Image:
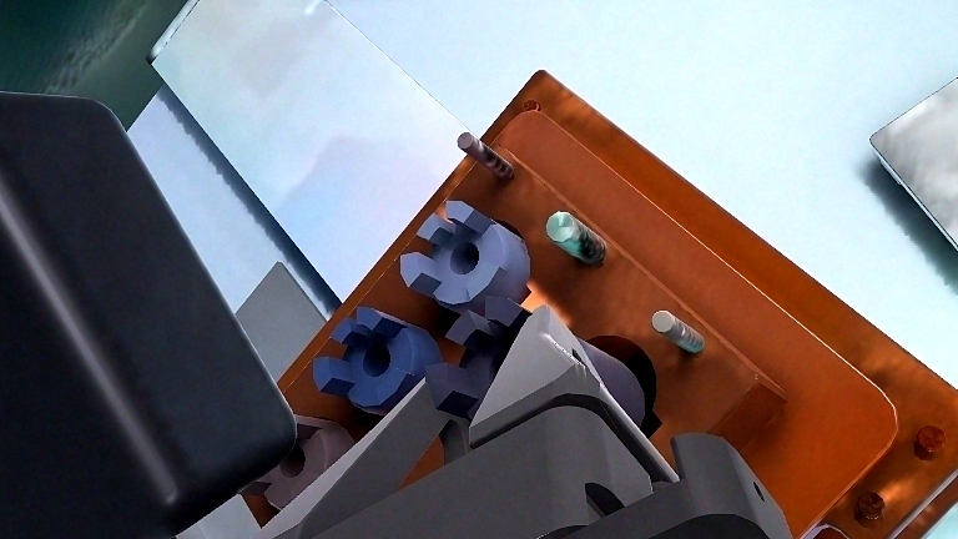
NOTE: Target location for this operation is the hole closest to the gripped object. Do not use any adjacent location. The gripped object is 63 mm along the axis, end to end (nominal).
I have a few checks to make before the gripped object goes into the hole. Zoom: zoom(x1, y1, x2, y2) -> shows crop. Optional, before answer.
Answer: zoom(450, 260, 700, 510)
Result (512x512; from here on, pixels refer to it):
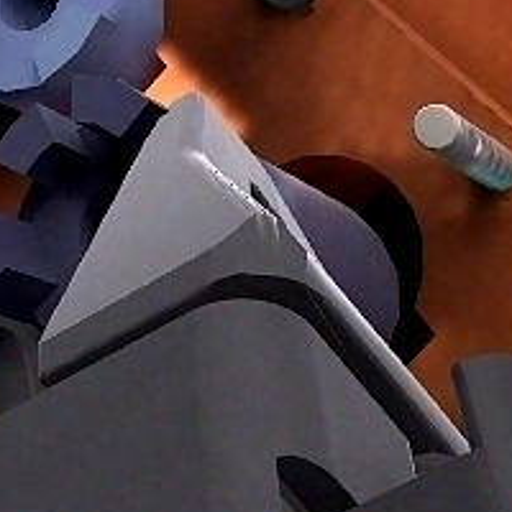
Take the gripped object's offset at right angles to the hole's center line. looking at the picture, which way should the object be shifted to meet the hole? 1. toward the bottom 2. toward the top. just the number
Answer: 2
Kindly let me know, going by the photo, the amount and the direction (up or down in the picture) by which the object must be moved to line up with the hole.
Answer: Up, 6.1 mm
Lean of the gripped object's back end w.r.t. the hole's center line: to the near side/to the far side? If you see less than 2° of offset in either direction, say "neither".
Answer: neither
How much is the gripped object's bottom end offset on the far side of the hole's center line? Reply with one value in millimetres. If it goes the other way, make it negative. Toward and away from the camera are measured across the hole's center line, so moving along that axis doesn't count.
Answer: 1.8
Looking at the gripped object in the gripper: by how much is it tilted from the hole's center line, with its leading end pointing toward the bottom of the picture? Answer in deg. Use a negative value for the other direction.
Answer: 1
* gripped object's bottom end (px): (298, 306)
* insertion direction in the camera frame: [0.50, 0.26, 0.83]
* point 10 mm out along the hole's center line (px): (301, 257)
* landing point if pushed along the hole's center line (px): (303, 308)
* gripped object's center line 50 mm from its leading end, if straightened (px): (122, 245)
